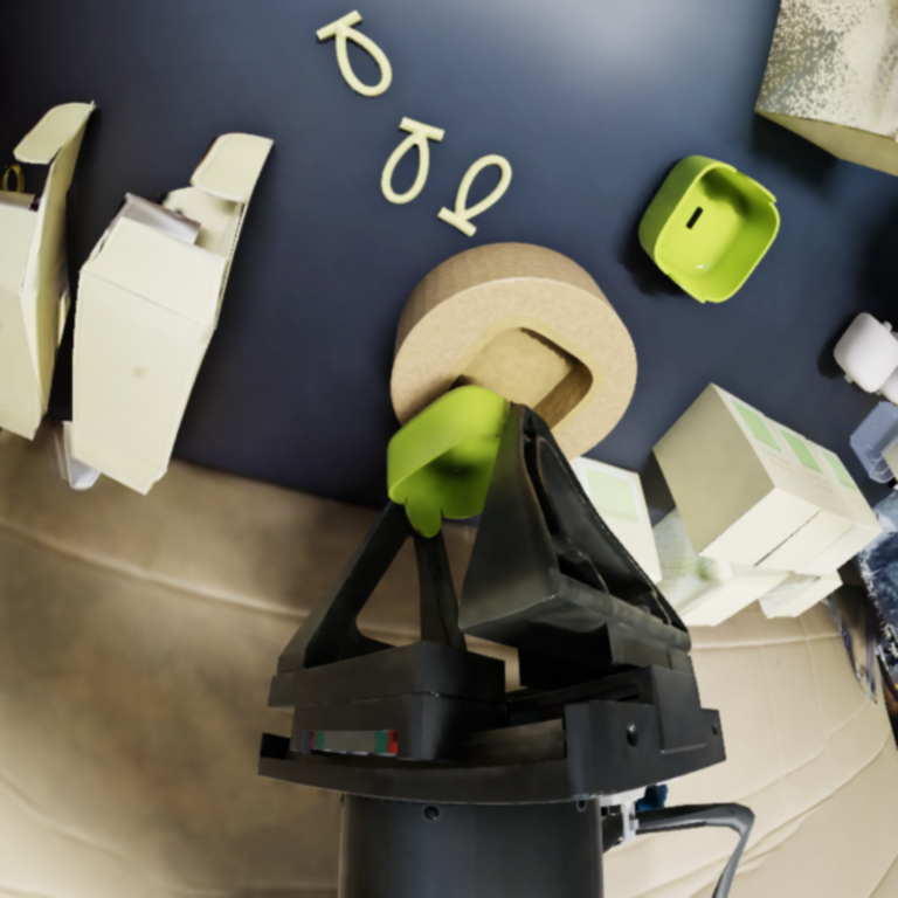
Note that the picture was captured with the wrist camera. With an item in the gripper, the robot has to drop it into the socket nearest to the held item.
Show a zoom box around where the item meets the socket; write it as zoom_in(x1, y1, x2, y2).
zoom_in(270, 200, 690, 620)
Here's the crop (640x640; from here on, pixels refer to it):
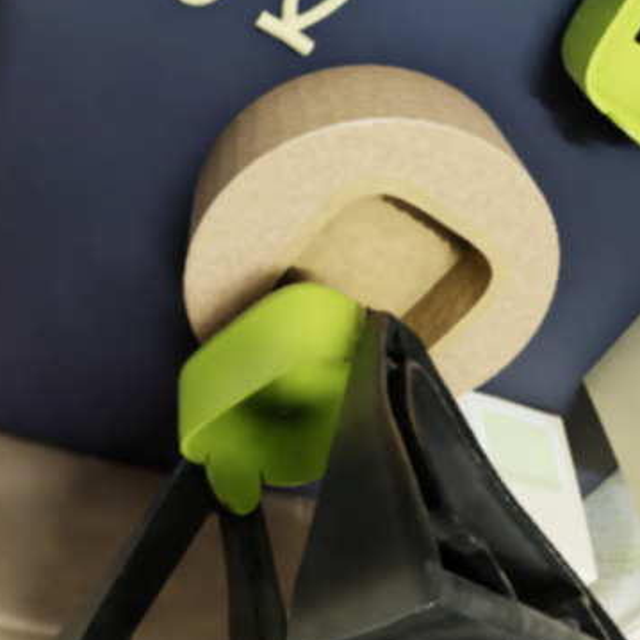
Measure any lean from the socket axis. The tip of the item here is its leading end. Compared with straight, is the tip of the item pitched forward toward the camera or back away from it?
The tip is pitched forward toward the camera.
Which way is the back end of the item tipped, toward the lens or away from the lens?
Away from the lens
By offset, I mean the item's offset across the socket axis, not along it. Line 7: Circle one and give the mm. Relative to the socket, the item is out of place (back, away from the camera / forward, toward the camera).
Back, away from the camera, 2 mm
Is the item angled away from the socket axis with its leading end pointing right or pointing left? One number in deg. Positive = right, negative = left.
-5
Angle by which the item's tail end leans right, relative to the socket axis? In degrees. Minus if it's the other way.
5
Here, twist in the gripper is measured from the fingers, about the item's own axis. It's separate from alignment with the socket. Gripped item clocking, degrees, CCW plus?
-2°
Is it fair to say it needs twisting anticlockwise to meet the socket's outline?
Yes
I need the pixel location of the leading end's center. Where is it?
(289, 347)
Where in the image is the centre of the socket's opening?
(377, 296)
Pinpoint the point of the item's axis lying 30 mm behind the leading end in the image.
(315, 467)
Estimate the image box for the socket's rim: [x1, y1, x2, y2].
[262, 193, 490, 379]
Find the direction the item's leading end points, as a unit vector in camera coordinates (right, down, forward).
[-0.15, -0.82, 0.55]
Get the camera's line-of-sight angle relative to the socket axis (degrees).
40°
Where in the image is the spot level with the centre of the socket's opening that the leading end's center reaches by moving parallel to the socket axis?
(287, 314)
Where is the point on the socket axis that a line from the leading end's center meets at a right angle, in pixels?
(384, 328)
